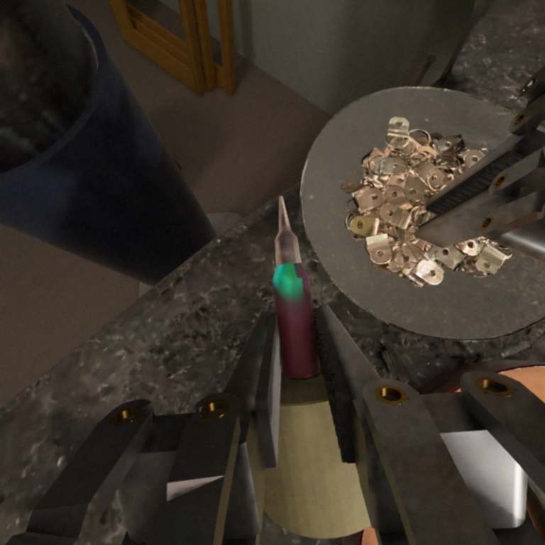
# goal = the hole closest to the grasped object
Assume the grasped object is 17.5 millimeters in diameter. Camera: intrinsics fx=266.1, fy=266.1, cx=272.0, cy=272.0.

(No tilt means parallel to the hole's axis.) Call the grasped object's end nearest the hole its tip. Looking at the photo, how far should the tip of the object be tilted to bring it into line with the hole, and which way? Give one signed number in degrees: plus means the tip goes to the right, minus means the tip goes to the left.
3°

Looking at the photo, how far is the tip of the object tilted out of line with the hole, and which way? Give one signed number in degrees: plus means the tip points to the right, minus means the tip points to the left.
-3°

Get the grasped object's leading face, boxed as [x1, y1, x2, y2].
[283, 366, 320, 379]

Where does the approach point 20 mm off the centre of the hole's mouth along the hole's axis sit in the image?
[298, 332]

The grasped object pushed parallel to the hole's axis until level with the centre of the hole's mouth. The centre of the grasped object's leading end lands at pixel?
[302, 379]

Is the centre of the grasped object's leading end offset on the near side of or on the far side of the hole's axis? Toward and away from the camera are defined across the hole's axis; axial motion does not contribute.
Near side

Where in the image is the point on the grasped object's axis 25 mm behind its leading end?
[295, 319]

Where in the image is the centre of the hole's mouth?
[305, 371]

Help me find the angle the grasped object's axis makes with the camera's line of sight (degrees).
71

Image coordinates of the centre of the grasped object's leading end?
[301, 372]

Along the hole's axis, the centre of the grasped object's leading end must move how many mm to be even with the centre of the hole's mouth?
3.2 mm

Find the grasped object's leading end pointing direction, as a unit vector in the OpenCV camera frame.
[0.12, 0.99, -0.04]

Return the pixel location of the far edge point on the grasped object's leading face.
[300, 366]

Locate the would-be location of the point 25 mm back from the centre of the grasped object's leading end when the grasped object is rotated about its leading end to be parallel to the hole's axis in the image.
[292, 319]

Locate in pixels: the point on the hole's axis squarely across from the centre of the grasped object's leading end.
[304, 365]

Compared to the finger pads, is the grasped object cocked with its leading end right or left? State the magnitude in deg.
0°
